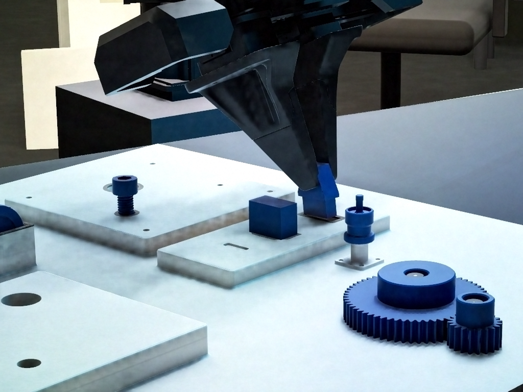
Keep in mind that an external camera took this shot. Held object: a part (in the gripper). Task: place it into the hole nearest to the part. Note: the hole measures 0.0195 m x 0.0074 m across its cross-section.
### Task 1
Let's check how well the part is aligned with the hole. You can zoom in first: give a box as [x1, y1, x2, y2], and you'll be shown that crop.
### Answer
[270, 150, 370, 250]
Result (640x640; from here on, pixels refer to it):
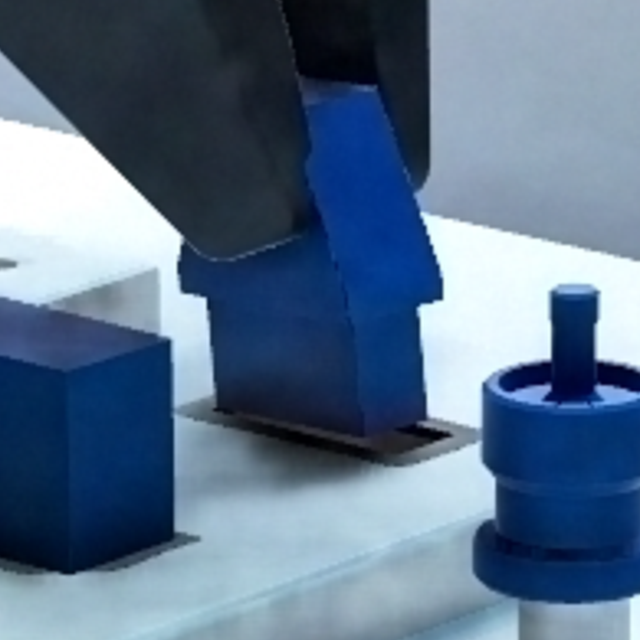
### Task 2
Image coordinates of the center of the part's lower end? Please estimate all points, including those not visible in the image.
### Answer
(321, 414)
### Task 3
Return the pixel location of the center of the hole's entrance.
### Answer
(332, 422)
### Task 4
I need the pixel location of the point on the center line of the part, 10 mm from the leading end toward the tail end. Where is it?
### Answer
(310, 290)
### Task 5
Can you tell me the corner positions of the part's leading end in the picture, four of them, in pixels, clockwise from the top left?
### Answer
(215, 407), (281, 389), (429, 420), (363, 439)
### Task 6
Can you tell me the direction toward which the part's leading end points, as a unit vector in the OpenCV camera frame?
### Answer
[0.10, 0.97, 0.22]
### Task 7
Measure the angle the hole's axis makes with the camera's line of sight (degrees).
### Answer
73
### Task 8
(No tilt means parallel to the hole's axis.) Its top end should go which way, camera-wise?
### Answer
Toward the camera.
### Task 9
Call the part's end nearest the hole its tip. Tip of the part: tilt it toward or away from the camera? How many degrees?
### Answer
Away, 3°
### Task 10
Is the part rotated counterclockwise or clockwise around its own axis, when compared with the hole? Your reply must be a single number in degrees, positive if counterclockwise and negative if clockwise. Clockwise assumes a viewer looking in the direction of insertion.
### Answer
-11
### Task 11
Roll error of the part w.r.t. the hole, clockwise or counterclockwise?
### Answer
Clockwise
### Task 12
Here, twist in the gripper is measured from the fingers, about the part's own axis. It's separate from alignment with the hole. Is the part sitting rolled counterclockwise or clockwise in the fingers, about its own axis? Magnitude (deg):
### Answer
11° clockwise
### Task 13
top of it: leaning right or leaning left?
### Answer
left
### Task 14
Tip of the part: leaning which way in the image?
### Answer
Right
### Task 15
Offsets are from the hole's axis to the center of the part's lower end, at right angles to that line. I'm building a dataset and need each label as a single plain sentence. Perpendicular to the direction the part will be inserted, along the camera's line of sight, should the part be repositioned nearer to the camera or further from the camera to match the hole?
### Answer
It should be repositioned further from the camera.
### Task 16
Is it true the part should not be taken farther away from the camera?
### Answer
No
